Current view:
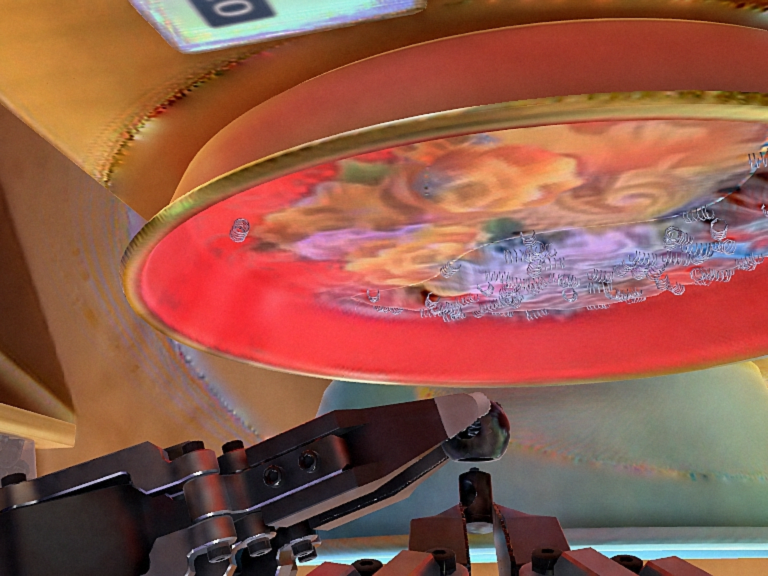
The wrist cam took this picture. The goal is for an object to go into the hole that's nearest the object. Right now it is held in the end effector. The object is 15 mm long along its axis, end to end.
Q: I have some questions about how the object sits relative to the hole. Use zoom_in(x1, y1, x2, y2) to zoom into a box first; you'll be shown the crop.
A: zoom_in(420, 420, 540, 540)
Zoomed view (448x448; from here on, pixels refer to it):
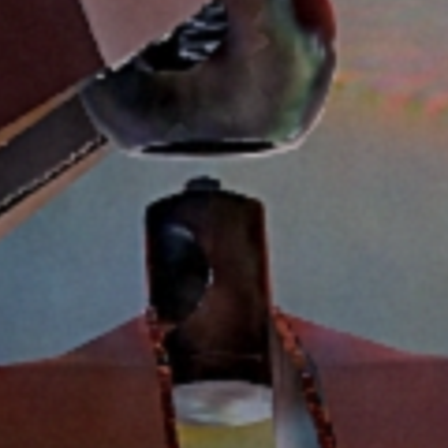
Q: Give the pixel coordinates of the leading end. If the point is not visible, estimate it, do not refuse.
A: (202, 183)
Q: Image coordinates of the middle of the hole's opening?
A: (208, 148)
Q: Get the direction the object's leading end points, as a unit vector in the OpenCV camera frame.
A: [0.00, -0.84, 0.55]
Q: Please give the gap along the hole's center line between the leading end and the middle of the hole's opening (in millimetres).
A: 2.0 mm
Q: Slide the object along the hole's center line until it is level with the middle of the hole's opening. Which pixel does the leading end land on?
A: (201, 154)
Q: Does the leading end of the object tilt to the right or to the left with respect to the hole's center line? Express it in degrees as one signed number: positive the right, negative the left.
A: 0
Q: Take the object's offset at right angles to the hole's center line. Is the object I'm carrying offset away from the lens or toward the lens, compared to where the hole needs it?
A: It's offset away from the lens.
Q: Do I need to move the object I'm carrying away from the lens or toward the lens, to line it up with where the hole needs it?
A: I need to move it toward the lens.
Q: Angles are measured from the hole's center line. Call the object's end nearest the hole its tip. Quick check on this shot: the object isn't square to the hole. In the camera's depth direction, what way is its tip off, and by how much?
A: Away from the camera, 16°
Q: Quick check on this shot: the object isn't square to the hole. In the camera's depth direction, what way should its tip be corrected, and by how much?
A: Toward the camera, 16°
